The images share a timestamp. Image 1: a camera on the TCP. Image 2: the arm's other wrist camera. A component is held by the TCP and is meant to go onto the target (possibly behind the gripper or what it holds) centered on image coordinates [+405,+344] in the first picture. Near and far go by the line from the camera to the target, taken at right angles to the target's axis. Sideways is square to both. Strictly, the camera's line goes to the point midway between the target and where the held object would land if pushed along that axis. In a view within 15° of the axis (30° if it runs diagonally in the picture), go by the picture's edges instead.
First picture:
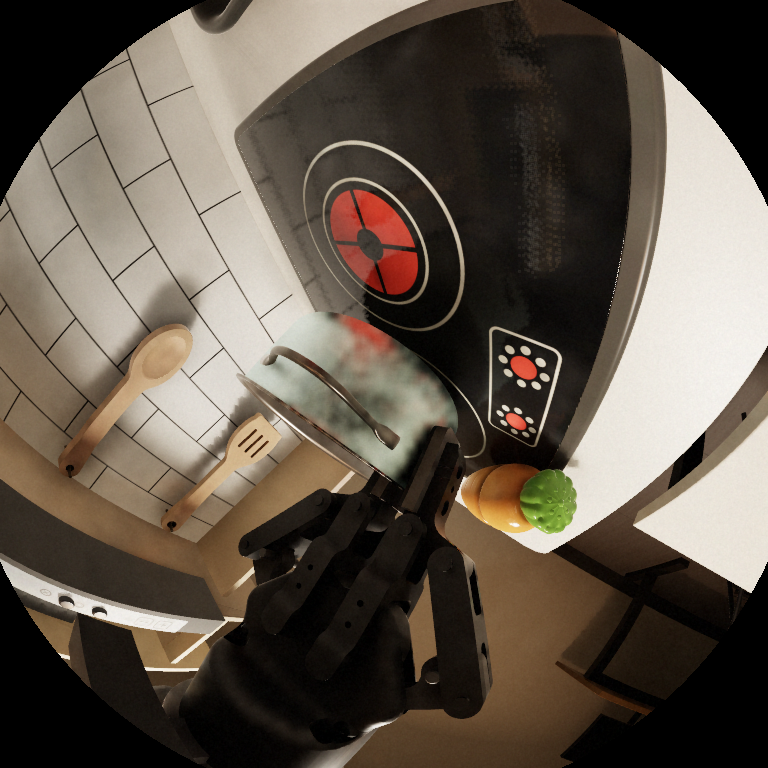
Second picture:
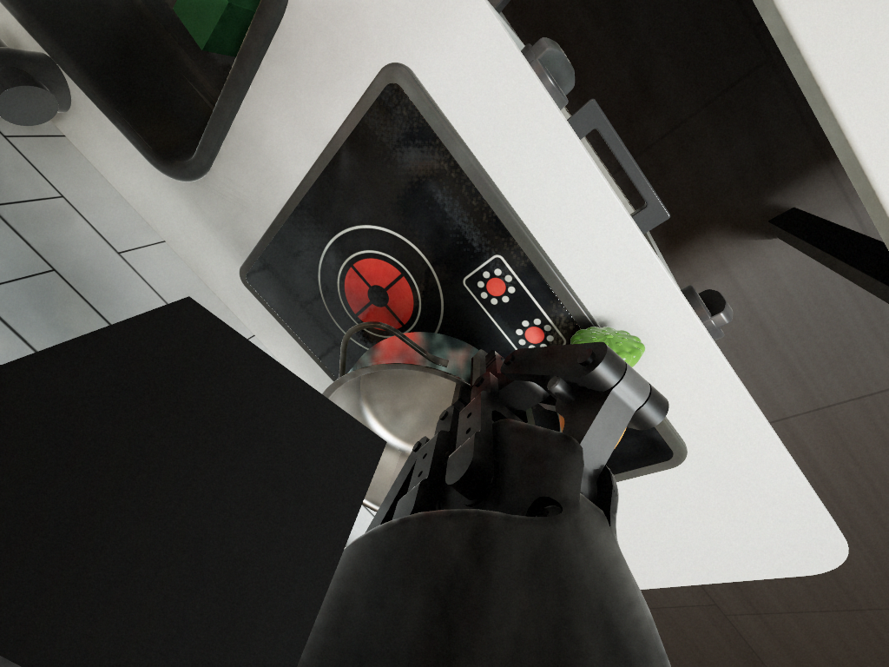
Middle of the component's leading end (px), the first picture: (378, 374)
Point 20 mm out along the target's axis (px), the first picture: (379, 369)
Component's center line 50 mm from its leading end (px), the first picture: (327, 446)
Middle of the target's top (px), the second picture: (437, 358)
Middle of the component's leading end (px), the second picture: (432, 398)
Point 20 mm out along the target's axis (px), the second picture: (425, 374)
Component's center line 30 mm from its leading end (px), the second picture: (422, 429)
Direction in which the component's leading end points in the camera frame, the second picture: [0.17, -0.47, 0.87]
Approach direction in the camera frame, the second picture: [0.34, -0.46, 0.82]
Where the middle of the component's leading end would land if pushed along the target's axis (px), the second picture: (439, 386)
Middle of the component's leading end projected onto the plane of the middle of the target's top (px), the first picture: (394, 359)
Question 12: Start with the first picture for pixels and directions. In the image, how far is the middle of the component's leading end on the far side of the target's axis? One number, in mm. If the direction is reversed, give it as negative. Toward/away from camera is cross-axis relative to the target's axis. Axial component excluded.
23.2
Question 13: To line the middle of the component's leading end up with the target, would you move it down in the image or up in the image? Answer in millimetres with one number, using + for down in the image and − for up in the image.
-1.5
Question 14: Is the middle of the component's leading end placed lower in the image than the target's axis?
Yes
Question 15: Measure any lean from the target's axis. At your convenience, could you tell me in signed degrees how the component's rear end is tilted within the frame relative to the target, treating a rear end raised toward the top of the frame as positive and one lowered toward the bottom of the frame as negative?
-10.0°
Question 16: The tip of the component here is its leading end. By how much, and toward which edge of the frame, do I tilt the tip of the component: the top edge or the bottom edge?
10.0° toward the bottom edge
